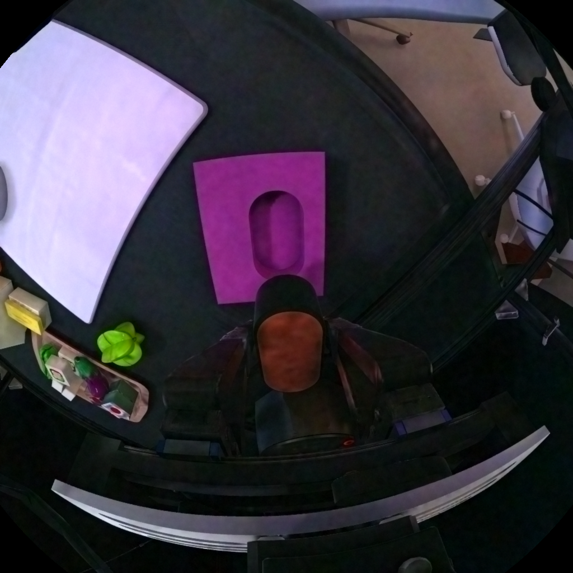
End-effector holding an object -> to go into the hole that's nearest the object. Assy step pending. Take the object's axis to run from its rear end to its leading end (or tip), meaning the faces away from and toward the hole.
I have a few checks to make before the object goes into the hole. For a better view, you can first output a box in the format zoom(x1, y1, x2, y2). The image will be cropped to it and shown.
zoom(140, 170, 420, 450)
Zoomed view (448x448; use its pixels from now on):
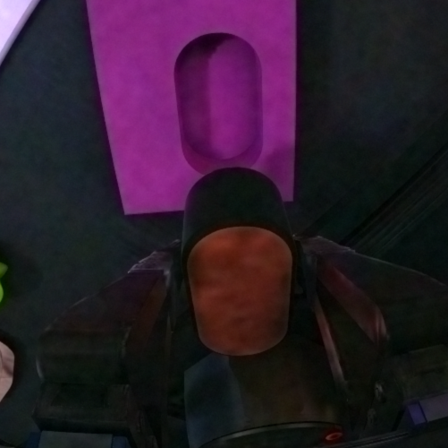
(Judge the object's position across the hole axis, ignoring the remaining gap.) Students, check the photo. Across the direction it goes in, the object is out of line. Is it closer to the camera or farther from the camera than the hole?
Farther
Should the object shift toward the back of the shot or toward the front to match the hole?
Toward the front
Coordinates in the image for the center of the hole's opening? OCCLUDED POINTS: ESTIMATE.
(220, 110)
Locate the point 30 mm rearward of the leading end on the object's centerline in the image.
(241, 294)
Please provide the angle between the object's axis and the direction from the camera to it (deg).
39°
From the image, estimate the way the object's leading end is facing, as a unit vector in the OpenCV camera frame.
[-0.06, -0.52, 0.85]
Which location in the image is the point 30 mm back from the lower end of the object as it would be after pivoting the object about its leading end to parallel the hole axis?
(242, 294)
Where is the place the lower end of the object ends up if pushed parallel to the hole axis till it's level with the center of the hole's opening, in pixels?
(228, 185)
